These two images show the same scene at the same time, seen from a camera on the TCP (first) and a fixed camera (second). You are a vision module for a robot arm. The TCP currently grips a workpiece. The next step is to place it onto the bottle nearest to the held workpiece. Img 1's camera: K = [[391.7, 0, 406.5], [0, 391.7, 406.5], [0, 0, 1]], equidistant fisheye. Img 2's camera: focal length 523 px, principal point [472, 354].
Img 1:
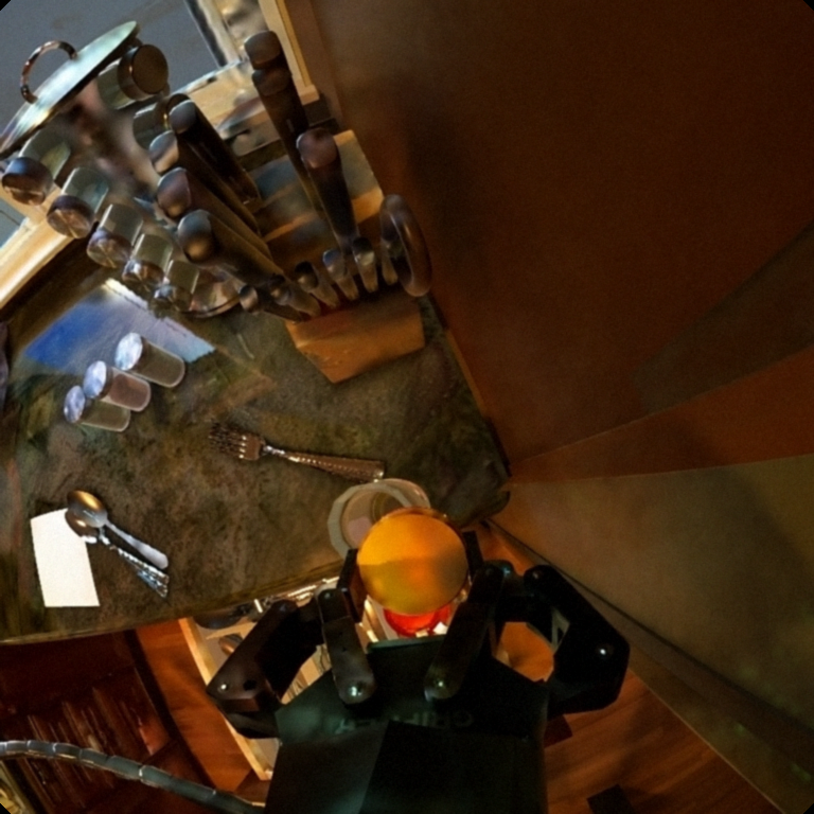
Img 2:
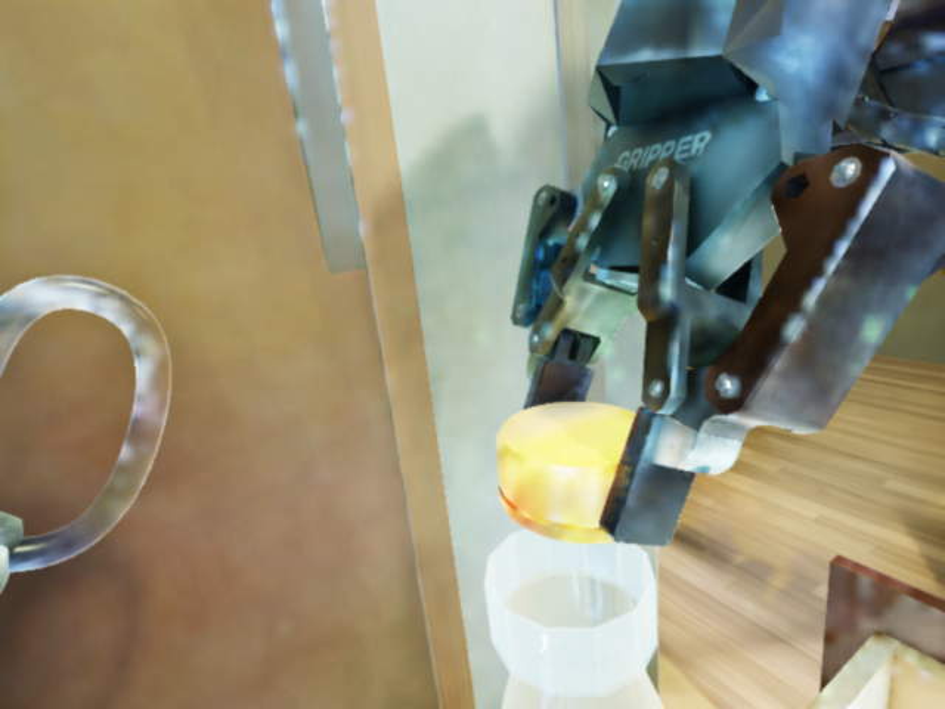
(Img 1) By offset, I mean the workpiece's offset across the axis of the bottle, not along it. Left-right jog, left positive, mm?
24.6 mm
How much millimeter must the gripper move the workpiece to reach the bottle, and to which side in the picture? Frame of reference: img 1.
24.6 mm to the left
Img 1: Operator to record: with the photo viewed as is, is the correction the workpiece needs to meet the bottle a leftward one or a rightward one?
Leftward
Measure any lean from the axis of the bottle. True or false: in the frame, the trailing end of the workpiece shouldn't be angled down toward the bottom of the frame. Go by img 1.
True
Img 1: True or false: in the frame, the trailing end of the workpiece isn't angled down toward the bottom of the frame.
False
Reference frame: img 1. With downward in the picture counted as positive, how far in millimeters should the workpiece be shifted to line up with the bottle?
-14.2 mm
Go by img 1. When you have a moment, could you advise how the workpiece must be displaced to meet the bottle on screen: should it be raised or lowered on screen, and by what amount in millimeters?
Raised, 14.2 mm
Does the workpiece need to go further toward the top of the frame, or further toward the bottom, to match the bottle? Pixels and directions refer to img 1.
Further toward the top
